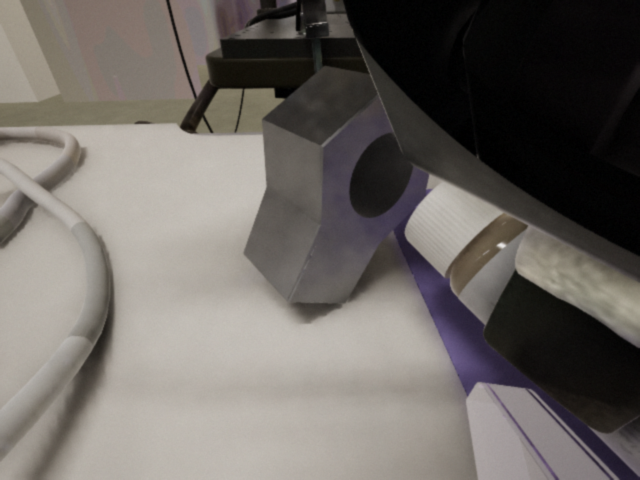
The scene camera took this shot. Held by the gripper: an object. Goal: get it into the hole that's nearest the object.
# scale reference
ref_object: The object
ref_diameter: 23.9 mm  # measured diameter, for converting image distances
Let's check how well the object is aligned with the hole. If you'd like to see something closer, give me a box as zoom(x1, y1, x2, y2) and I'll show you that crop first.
zoom(320, 50, 580, 310)
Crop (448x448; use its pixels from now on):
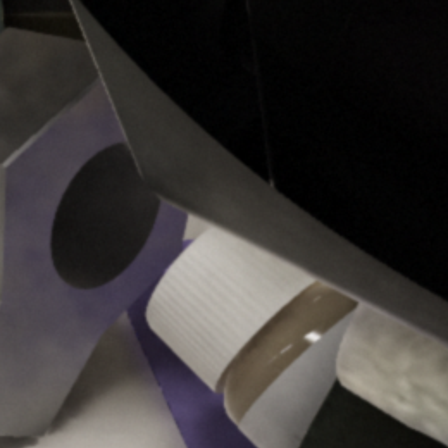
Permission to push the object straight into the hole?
No. Tilt the object's back end 14° toward the top of the picture and 9° nearer to the camera, pivoting on its leading end. Shift the object 0.9 mm toward the top of the picture and 1.6 mm further from the camera. Then guide it straight in.
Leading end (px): [200, 269]
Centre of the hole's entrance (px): [108, 219]
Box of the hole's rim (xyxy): [51, 142, 161, 289]
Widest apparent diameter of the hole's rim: 157 px
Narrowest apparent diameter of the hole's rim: 95 px
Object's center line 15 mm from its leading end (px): [287, 343]
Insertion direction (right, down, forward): [-0.59, -0.45, 0.67]
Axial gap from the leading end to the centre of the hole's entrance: 19.7 mm
